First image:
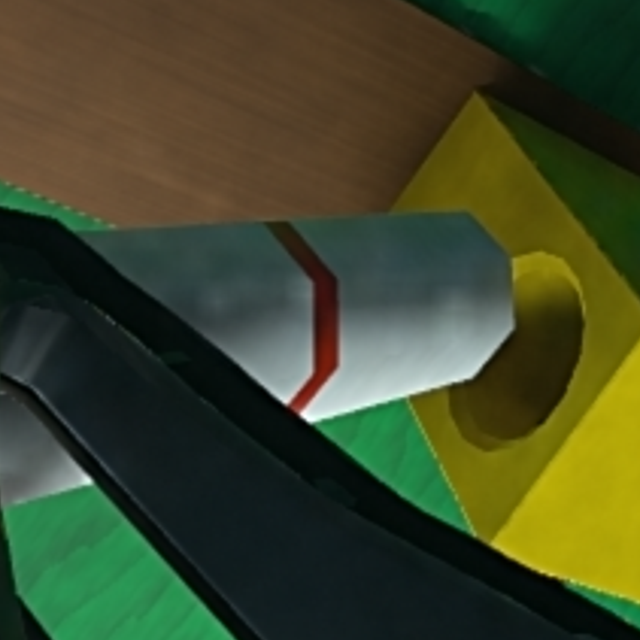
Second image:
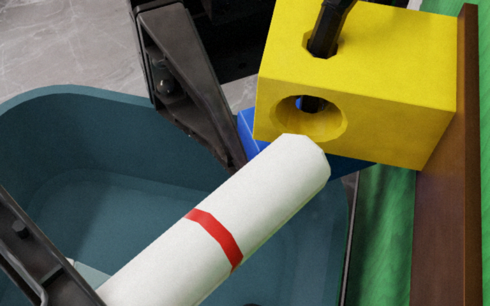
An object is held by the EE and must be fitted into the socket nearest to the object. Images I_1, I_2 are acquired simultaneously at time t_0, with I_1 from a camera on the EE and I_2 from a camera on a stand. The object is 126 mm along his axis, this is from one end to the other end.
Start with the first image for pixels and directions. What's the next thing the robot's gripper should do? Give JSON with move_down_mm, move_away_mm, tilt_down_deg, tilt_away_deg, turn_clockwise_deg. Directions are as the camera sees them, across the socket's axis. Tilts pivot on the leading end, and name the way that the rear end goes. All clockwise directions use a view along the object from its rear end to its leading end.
{"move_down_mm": 3.0, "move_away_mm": -0.9, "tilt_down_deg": -15, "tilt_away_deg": 29, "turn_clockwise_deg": 0}
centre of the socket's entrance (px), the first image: (514, 348)
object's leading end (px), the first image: (449, 292)
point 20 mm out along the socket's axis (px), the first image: (381, 294)
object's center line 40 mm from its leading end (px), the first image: (233, 326)
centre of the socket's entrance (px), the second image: (308, 119)
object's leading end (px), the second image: (308, 156)
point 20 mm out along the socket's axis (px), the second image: (297, 177)
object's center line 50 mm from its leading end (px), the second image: (180, 269)
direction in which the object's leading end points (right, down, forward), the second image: [0.69, -0.57, 0.45]
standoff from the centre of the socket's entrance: 11.0 mm
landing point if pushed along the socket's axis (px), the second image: (313, 125)
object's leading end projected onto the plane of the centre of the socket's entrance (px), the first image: (519, 321)

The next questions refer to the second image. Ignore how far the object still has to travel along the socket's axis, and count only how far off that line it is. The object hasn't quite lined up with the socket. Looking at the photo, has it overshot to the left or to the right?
It has overshot to the right.

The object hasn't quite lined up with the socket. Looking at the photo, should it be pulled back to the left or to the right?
It should be pulled back to the left.
